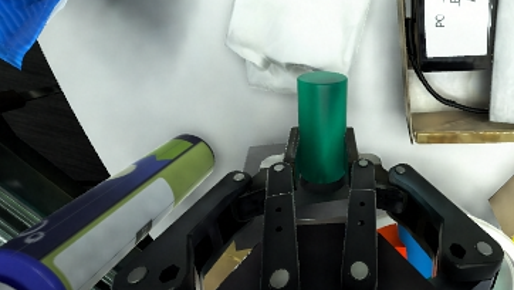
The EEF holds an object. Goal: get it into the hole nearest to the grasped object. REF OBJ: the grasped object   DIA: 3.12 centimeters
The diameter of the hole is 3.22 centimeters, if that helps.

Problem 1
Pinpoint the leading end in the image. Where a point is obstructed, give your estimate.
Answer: [322, 170]

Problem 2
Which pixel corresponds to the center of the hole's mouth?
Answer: [322, 178]

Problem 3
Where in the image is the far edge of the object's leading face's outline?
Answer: [322, 157]

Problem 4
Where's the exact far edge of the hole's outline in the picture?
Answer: [322, 165]

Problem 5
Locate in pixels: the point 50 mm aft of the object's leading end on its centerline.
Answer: [322, 101]

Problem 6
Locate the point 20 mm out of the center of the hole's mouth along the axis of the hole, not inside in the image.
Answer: [322, 153]

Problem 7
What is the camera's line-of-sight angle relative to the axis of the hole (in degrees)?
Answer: 54°

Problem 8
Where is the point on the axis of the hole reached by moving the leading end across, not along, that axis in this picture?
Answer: [322, 170]

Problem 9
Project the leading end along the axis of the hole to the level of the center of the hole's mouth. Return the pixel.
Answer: [323, 178]

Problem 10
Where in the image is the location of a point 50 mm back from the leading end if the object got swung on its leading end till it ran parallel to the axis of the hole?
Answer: [322, 102]
